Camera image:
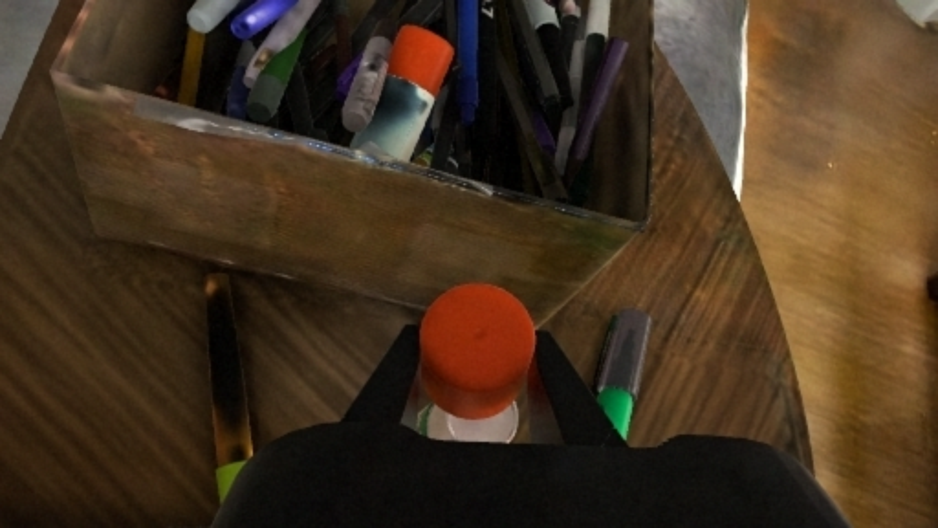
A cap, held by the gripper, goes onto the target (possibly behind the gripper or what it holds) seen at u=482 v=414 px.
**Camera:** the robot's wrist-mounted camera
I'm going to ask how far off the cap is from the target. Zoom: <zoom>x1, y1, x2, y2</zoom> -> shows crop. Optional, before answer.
<zoom>280, 180, 620, 520</zoom>
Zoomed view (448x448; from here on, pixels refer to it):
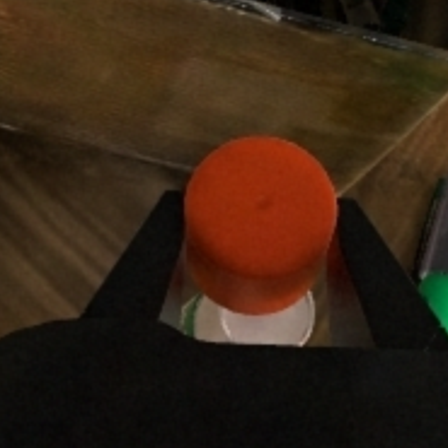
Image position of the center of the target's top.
[267, 308]
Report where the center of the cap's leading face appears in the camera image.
[254, 247]
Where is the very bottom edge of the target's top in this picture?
[267, 360]
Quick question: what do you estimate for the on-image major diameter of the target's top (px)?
103
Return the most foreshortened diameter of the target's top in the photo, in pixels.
93
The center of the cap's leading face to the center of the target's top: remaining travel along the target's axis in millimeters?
37.1 mm
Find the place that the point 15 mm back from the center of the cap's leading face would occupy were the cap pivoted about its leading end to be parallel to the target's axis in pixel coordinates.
[281, 224]
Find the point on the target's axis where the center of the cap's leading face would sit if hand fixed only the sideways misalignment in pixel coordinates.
[329, 266]
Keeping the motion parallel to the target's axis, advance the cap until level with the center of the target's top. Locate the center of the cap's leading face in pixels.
[203, 292]
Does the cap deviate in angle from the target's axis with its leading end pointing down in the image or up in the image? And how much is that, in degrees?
2° down
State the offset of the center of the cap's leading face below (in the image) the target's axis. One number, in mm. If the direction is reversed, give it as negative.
-2.4
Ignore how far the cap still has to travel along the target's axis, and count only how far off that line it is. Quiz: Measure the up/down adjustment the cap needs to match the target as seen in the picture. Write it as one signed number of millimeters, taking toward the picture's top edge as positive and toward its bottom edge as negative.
-2.4 mm
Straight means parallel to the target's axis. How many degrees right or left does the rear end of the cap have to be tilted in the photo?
15° right.
